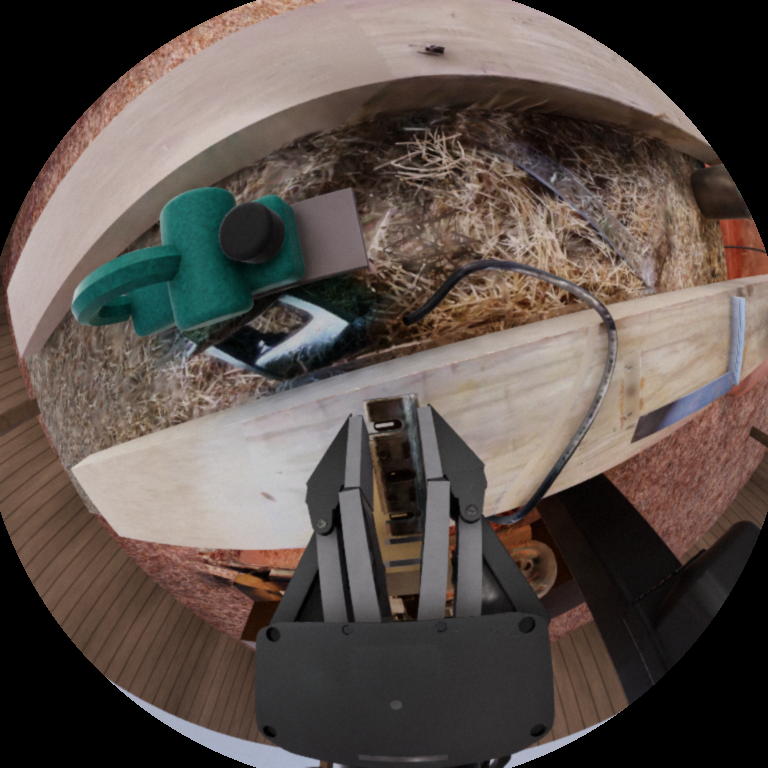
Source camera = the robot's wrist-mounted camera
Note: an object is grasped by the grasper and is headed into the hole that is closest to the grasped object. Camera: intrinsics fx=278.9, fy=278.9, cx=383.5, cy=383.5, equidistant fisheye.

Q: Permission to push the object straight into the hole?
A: No. Swing the object's rear end 10° nearer to the camera, pivoting on its leading end. Shift the object 3 mm further from the camera. Then guide it straight in.
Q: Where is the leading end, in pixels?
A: (411, 533)
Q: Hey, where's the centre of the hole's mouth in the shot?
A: (412, 539)
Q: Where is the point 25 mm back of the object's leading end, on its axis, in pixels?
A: (406, 498)
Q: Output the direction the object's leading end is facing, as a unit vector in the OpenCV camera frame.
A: [0.15, 0.98, 0.13]
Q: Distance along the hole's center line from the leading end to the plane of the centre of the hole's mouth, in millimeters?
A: 9 mm
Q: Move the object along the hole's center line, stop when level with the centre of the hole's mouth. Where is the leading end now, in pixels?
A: (412, 543)
